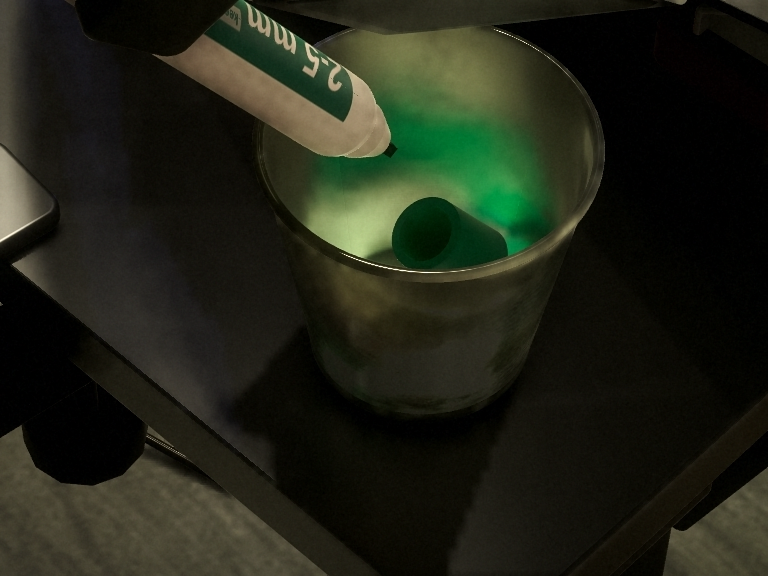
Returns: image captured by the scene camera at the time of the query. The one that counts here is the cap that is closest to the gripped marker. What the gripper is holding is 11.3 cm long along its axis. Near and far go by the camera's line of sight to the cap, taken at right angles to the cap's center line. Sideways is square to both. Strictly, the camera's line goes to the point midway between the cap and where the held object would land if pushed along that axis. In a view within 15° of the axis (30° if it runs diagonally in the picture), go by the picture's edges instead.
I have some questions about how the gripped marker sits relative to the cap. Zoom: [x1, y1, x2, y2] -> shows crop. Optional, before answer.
[250, 0, 560, 310]
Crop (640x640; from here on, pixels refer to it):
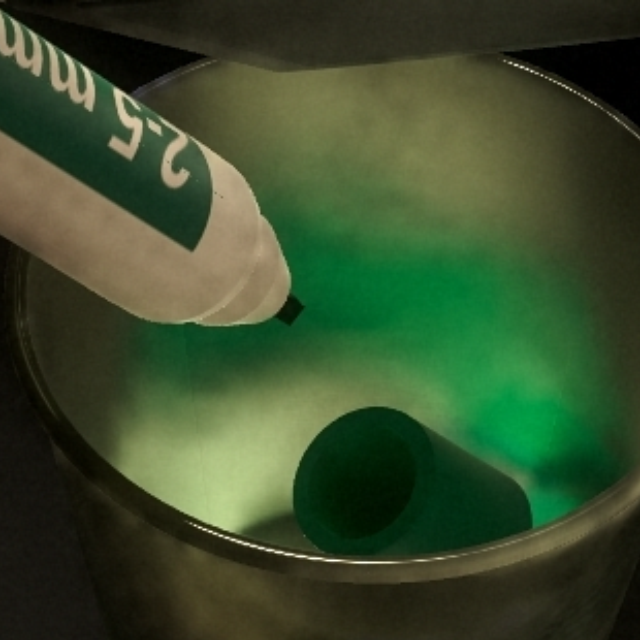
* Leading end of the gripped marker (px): (287, 305)
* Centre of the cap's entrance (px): (362, 481)
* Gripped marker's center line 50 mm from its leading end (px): (20, 135)
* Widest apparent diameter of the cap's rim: 123 px
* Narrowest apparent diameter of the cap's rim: 99 px
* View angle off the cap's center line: 35.1°
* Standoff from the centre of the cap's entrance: 29.0 mm
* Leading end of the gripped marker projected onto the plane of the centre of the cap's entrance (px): (424, 408)
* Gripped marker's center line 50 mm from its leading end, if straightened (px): (18, 104)
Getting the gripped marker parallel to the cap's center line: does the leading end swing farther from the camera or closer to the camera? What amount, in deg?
Closer, 2.6°
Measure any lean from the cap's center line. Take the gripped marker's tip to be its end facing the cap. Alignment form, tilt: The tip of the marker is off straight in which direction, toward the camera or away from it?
The tip is off straight by 2.6° away from the camera.
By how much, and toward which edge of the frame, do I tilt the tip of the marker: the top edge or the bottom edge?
2.4° toward the bottom edge
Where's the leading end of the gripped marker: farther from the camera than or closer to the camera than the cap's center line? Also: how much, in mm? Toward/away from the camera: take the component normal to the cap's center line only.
Closer, 1.0 mm
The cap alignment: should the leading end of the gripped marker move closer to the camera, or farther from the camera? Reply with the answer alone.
Farther
